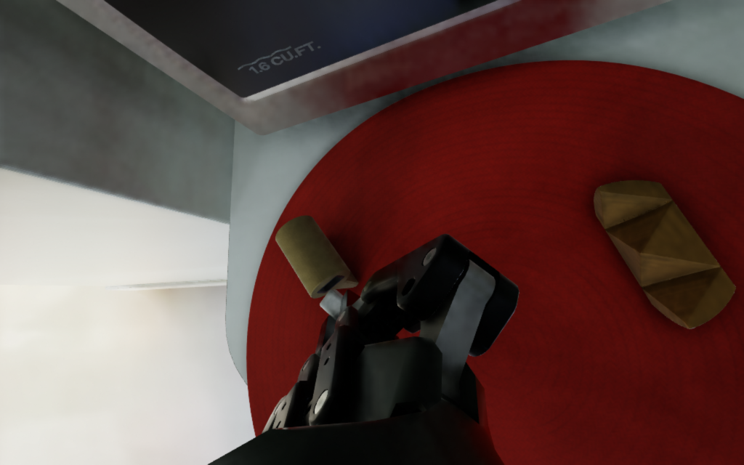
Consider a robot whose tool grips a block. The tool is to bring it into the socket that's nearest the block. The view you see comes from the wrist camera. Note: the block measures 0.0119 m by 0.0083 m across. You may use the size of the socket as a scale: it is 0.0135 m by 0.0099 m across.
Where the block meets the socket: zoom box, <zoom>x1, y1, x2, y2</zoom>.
<zoom>290, 230, 390, 330</zoom>
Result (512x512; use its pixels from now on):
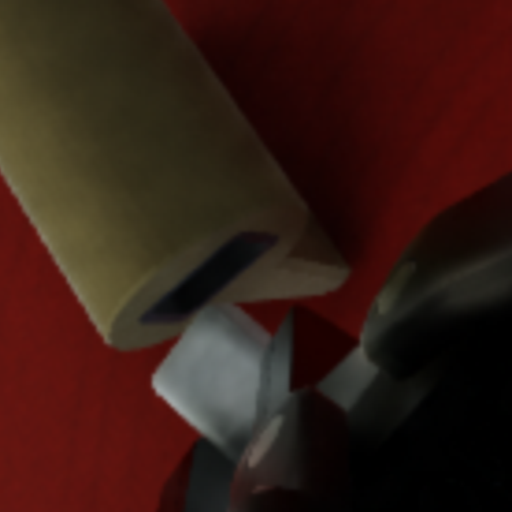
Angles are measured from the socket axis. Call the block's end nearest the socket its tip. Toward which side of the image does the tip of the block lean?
Left
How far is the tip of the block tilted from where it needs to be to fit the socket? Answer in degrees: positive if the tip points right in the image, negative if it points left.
-14°
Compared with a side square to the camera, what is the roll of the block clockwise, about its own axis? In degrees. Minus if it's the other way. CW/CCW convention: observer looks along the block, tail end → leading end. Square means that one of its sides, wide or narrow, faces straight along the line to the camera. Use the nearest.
-17
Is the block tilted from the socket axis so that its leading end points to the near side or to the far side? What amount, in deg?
Far side, 1 degree
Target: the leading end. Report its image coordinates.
(188, 340)
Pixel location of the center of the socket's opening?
(210, 278)
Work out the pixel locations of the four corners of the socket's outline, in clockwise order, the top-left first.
(147, 314), (233, 239), (271, 243), (188, 314)
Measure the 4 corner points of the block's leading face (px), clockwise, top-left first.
(204, 299), (233, 297), (173, 379), (142, 384)
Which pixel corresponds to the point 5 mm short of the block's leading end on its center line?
(220, 368)
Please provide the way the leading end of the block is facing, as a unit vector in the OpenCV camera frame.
[-0.76, -0.58, 0.30]
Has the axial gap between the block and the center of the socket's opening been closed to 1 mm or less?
No
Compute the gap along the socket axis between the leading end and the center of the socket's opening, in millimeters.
4.6 mm
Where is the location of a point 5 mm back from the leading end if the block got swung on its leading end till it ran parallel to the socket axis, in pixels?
(211, 376)
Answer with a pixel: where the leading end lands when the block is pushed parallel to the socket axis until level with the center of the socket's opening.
(168, 307)
